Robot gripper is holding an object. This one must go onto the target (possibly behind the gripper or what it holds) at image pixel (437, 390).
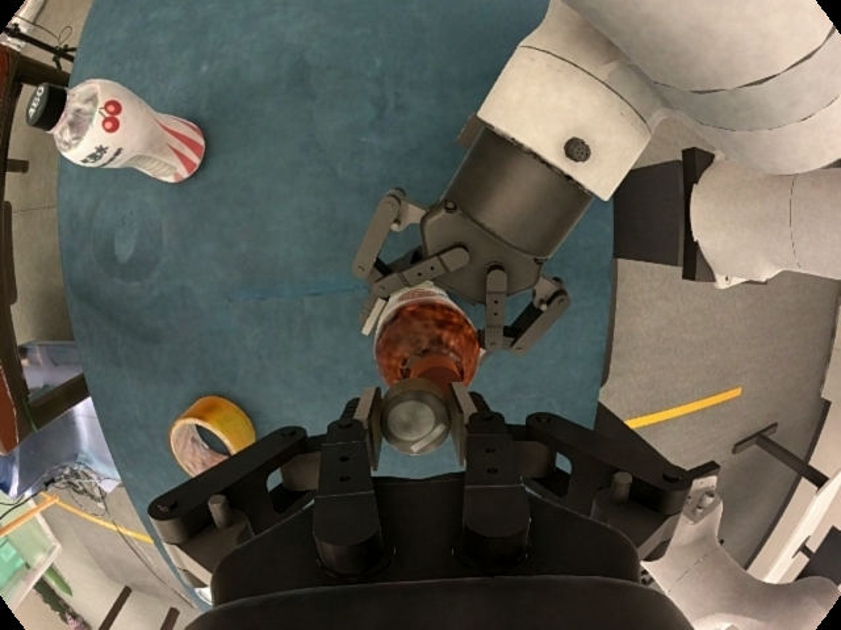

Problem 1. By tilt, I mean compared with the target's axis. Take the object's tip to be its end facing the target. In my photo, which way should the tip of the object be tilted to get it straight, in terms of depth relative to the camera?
Toward the camera
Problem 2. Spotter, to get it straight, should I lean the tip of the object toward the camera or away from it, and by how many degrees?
Toward the camera, 8°
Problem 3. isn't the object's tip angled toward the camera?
no
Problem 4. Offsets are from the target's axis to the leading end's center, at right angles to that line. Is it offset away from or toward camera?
Away
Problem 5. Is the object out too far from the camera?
Yes
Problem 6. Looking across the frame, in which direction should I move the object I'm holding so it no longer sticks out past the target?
To the right.
